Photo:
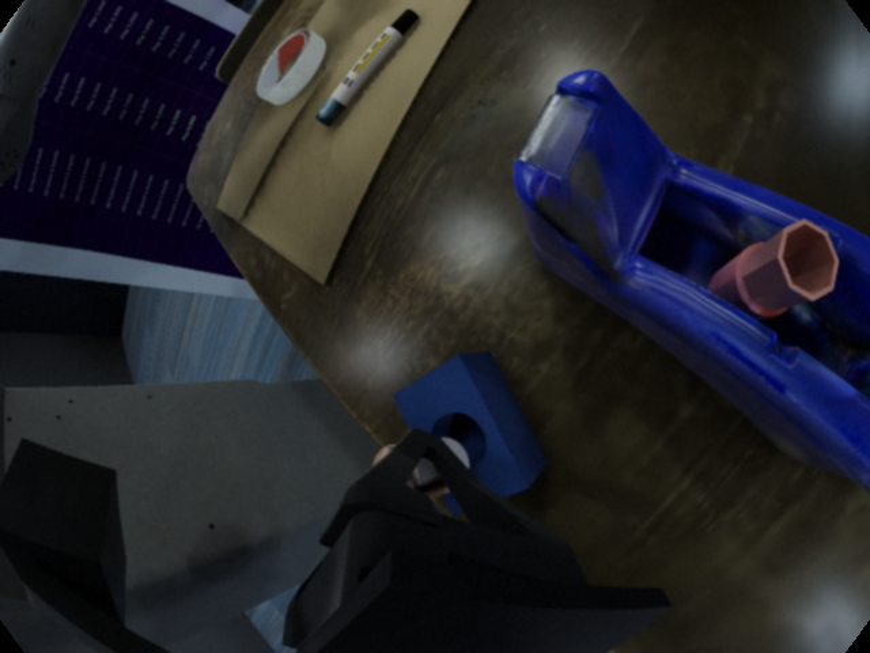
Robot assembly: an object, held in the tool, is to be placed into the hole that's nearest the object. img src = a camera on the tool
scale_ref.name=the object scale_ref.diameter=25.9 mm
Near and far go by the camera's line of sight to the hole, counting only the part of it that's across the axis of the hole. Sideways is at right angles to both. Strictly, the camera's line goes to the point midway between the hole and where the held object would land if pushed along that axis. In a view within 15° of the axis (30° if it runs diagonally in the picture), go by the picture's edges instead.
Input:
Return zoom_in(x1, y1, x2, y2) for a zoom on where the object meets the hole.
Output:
zoom_in(390, 360, 570, 540)
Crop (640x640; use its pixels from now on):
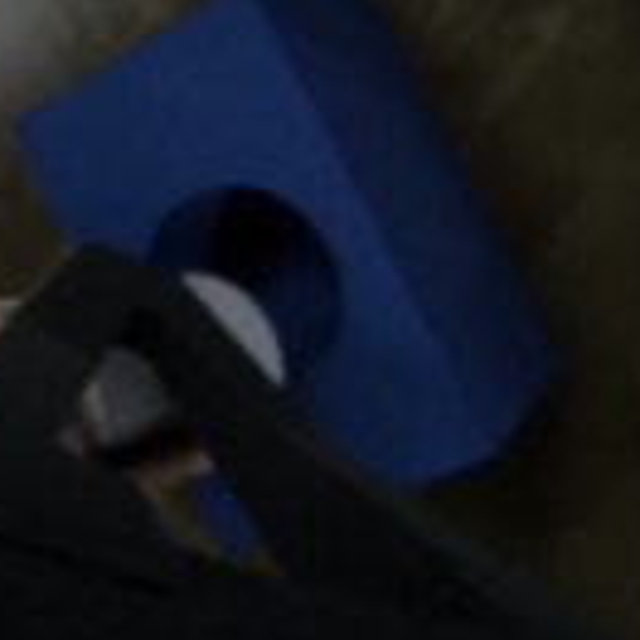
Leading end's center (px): x=202, y=369
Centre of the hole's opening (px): x=239, y=292
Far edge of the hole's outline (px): x=161, y=339
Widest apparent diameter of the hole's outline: 218 px
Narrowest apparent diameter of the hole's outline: 190 px
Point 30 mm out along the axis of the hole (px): x=125, y=353
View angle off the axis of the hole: 30.2°
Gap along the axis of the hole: 9.7 mm
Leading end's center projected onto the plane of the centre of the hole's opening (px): x=235, y=349
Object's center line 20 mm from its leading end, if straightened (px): x=123, y=417
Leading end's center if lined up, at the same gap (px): x=206, y=310
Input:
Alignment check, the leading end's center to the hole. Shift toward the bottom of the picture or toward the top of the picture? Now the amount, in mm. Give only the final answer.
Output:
Up, 6.4 mm
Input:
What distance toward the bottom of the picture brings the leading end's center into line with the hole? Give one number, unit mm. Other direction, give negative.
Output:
-6.4
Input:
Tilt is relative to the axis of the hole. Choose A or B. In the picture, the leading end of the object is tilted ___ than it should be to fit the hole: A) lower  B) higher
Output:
A
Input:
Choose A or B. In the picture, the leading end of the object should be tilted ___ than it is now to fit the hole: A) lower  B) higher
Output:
B
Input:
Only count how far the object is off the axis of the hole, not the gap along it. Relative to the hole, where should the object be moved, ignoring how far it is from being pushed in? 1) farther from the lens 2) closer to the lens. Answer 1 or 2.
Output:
2
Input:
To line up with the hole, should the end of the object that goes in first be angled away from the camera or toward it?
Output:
away
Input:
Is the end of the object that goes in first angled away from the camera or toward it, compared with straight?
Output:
toward
